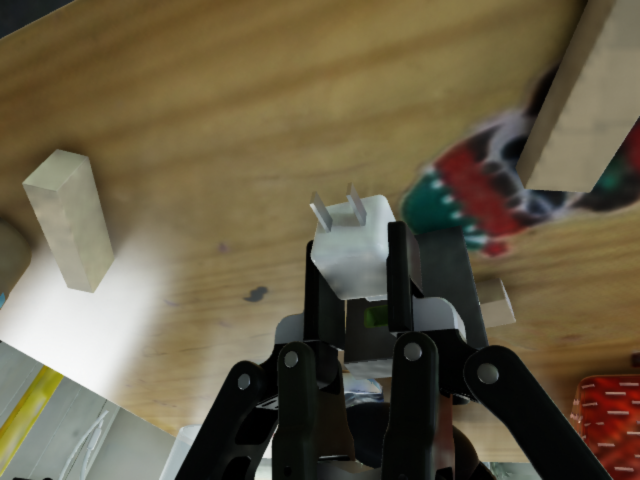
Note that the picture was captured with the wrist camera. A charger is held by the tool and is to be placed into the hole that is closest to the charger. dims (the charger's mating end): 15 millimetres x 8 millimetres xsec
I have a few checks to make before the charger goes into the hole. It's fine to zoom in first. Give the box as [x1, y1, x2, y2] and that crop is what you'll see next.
[270, 190, 430, 350]
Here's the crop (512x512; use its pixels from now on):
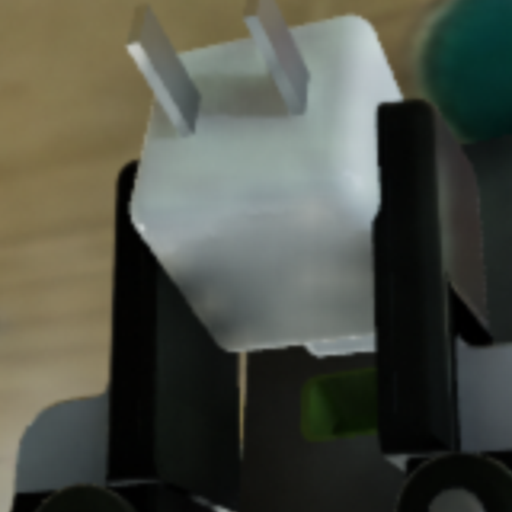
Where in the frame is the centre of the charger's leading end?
[366, 331]
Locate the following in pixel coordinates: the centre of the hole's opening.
[366, 400]
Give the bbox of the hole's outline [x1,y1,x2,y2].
[308, 363, 428, 438]
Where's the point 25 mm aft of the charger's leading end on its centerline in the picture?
[301, 210]
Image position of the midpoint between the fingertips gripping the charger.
[295, 161]
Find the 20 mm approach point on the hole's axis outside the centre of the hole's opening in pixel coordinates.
[319, 312]
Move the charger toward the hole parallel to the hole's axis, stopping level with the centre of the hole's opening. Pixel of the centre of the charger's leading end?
[386, 371]
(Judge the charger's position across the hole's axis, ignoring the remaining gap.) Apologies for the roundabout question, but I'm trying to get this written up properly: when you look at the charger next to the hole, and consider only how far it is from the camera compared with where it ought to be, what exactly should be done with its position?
Move it closer to the camera
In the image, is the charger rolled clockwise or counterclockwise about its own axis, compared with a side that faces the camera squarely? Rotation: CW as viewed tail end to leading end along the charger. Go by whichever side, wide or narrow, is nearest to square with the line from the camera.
clockwise
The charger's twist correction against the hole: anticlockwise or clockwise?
The twist correction is anticlockwise.
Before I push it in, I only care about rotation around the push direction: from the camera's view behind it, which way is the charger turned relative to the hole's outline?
Clockwise
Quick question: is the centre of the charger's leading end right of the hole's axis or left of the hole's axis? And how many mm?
4 mm right
